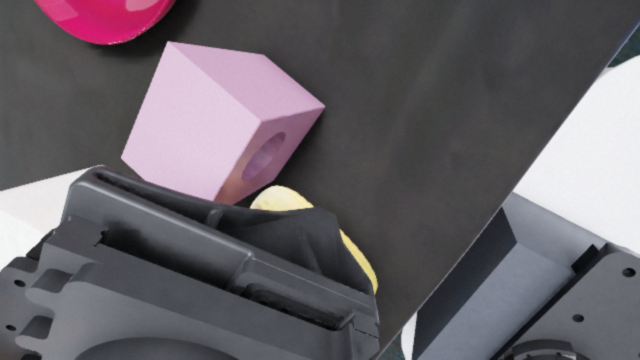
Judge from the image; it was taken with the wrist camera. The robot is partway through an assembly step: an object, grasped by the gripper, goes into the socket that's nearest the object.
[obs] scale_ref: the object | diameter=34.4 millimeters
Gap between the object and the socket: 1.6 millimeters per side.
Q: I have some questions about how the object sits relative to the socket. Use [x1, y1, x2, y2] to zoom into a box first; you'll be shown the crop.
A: [150, 60, 340, 250]
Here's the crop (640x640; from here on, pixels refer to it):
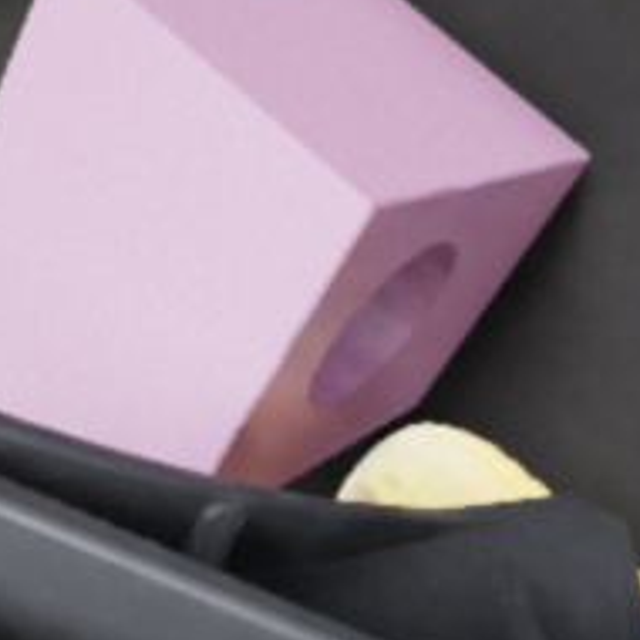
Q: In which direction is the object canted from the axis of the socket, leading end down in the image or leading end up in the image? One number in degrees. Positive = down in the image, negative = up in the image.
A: 1.6
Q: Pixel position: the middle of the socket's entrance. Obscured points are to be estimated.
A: x=384, y=325
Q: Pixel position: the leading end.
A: x=360, y=465
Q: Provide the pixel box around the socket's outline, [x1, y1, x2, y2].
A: [308, 241, 456, 406]
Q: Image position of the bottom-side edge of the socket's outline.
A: x=311, y=406
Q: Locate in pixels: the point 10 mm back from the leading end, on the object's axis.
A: x=405, y=502
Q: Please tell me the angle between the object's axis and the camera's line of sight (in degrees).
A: 78.2 degrees
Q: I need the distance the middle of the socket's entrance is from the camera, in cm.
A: 19.3 cm
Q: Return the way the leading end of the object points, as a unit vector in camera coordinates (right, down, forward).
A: [-0.77, -0.63, 0.09]
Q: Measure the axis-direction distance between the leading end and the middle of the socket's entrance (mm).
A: 13.3 mm
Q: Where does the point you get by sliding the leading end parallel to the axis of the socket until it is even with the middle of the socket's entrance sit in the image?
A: x=303, y=414
